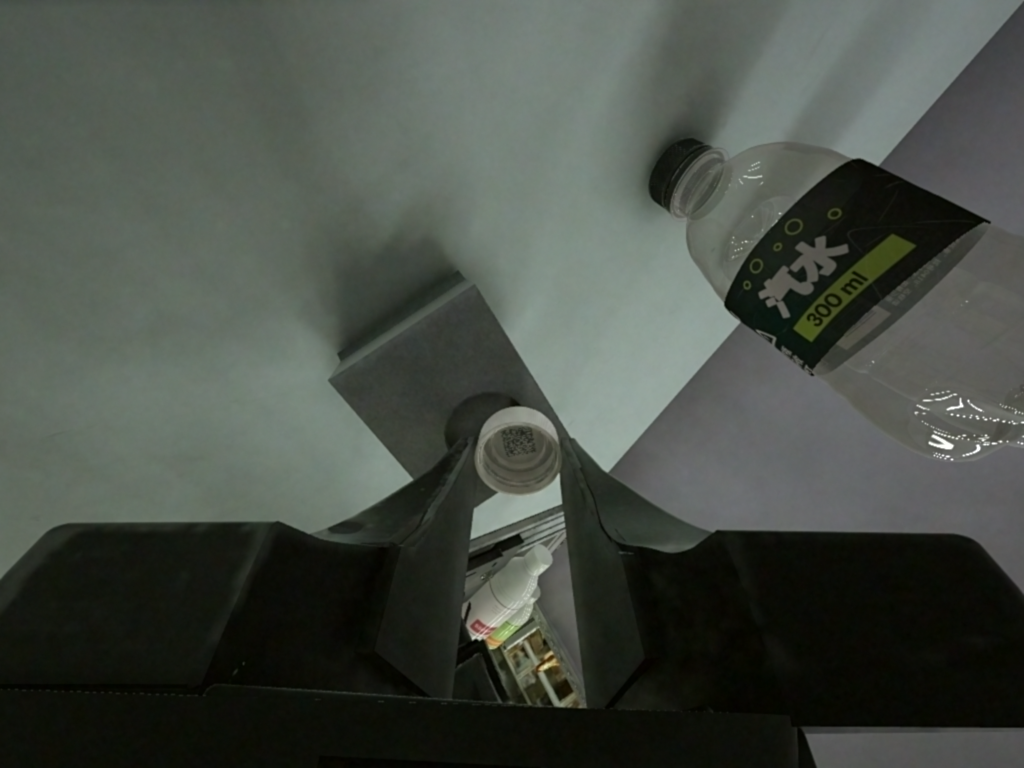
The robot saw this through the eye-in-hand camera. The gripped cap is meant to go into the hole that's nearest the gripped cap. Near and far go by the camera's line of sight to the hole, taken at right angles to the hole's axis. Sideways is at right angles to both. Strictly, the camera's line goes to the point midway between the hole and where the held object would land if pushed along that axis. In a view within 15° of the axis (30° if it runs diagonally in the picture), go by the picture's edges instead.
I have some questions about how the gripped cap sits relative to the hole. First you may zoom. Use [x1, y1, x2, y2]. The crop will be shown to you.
[400, 350, 660, 610]
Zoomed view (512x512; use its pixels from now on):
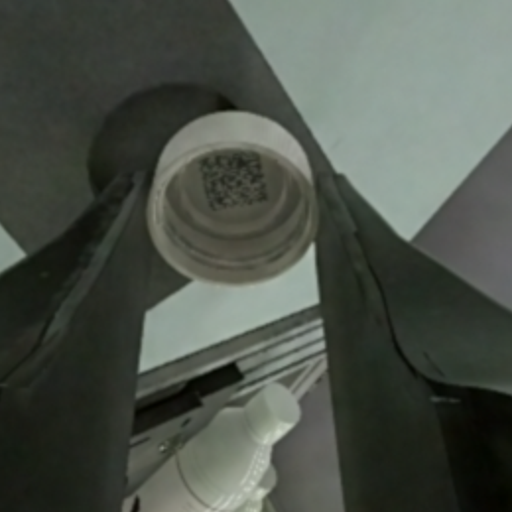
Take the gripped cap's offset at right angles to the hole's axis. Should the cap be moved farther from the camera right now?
No
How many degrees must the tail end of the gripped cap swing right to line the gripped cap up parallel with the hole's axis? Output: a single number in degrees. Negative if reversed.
15
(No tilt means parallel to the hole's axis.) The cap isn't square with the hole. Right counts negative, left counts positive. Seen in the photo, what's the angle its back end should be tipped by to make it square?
-15°
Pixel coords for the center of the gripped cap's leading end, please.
[233, 177]
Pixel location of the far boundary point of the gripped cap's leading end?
[261, 237]
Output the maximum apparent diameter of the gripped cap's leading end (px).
152 px
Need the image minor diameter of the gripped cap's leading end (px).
132 px
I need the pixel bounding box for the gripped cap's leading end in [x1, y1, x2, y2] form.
[158, 109, 309, 241]
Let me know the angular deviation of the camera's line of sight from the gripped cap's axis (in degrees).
30°
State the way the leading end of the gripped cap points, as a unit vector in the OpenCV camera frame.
[0.03, -0.38, 0.93]
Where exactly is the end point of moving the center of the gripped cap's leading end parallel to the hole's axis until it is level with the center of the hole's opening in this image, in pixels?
[222, 158]
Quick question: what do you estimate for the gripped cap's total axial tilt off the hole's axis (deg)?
15°
